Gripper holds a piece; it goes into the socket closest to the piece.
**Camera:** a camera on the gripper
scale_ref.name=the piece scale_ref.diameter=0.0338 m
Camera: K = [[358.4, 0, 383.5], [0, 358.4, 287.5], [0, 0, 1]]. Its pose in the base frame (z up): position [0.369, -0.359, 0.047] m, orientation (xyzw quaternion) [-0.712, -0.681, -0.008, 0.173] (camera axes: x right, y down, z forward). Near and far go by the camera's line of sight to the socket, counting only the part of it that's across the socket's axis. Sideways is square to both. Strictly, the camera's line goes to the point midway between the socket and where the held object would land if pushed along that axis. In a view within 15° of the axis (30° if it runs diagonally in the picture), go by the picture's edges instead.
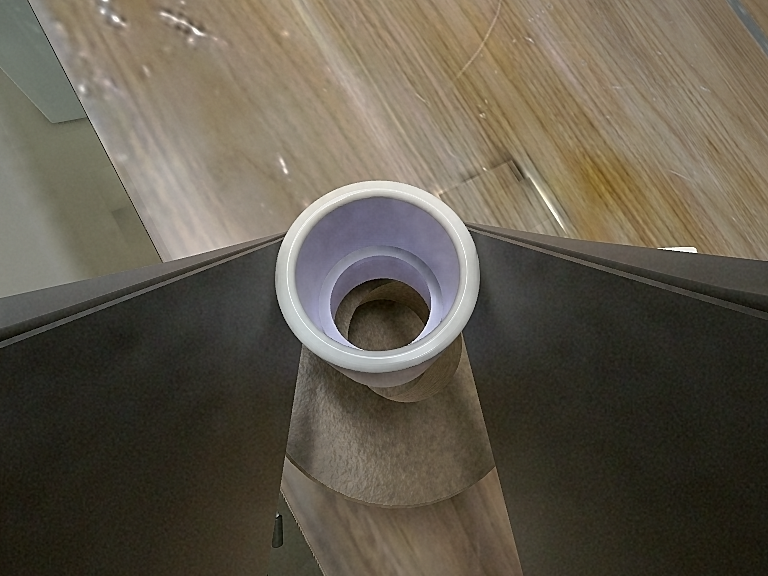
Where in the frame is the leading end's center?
x=382, y=325
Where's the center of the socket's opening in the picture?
x=407, y=339
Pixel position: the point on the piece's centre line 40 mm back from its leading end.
x=377, y=274
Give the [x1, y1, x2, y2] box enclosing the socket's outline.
[347, 281, 461, 401]
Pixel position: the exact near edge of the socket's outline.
x=352, y=363
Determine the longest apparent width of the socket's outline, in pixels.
121 px
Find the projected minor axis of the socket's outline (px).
113 px
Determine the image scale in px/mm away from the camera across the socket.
3.2
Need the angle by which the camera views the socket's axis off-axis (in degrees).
19°
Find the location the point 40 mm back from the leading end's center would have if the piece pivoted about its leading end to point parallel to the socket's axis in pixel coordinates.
x=439, y=292
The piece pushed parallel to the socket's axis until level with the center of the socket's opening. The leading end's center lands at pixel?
x=379, y=327
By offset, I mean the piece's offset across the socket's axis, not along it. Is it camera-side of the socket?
Yes.
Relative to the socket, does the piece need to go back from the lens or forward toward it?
Back from the lens, 6 mm.
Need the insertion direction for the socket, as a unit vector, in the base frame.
[0.00, 0.00, -1.00]
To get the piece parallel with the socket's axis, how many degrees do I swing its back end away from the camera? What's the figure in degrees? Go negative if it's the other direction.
12
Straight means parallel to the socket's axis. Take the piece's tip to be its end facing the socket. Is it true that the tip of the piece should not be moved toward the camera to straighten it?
No
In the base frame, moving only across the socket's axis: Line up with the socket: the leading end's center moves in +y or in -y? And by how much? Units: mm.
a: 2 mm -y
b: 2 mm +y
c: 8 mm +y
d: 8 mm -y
c
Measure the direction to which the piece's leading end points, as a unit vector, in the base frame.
[0.09, 0.26, -0.96]
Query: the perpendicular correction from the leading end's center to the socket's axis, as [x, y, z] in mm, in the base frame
[3.9, 8.2, 0.0]
